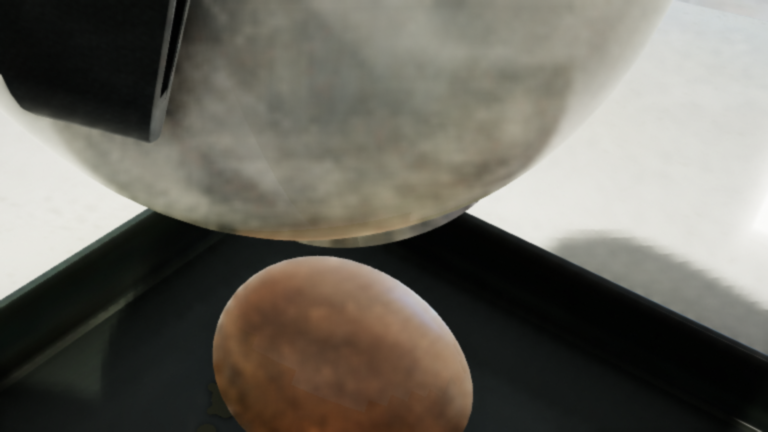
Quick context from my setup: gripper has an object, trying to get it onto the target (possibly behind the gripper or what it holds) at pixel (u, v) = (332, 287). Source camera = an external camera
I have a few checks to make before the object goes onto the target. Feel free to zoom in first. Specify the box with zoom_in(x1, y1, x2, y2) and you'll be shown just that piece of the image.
zoom_in(150, 0, 580, 430)
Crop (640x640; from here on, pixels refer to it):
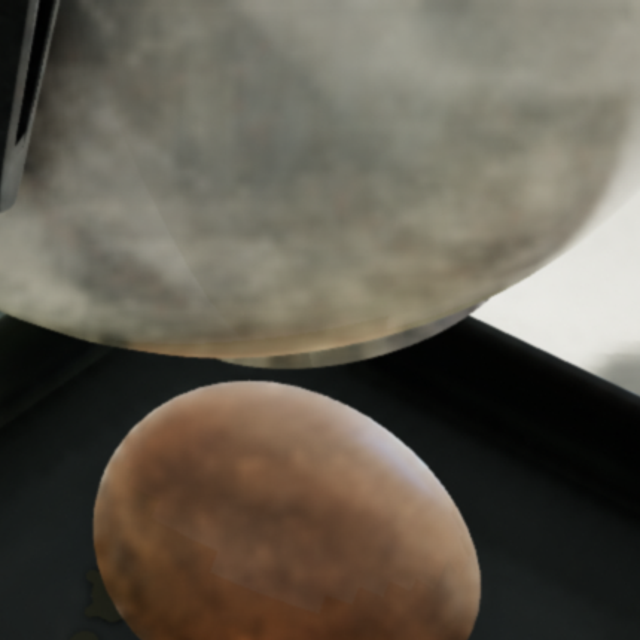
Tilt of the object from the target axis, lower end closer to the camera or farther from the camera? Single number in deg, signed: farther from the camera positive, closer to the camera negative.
-2
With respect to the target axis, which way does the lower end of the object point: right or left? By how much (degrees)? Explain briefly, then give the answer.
Lower end at (334, 248)
20 mm back along its center line: (301, 96)
If it were straight, that would be at (346, 98)
The difference has a component of 44.6 px left
At about 9.2 px/mm, that's 44.6 / 9.2 = 4.8 mm
Its back end leans asin(4.8 / 20) = 14° that way, so its lower end points right
Answer: right, 14°
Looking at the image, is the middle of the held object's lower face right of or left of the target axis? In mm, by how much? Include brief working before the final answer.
Lower end at (334, 248), target at (271, 428)
Gap along the axis ≈ 29.8 mm
Pushed straight on, it lands at (320, 433)
Its miss has a component of 49.0 px right
Scale that way ≈ 7.64 px/mm
Offset = 49.0 / 7.64 = 6.4 mm
Answer: right, 6.4 mm
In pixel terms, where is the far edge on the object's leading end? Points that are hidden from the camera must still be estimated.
(339, 154)
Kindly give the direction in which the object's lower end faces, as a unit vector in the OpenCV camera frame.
[0.17, 0.80, 0.58]
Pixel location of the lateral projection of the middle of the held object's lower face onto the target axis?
(280, 242)
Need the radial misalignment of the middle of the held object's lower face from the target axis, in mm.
6.4 mm
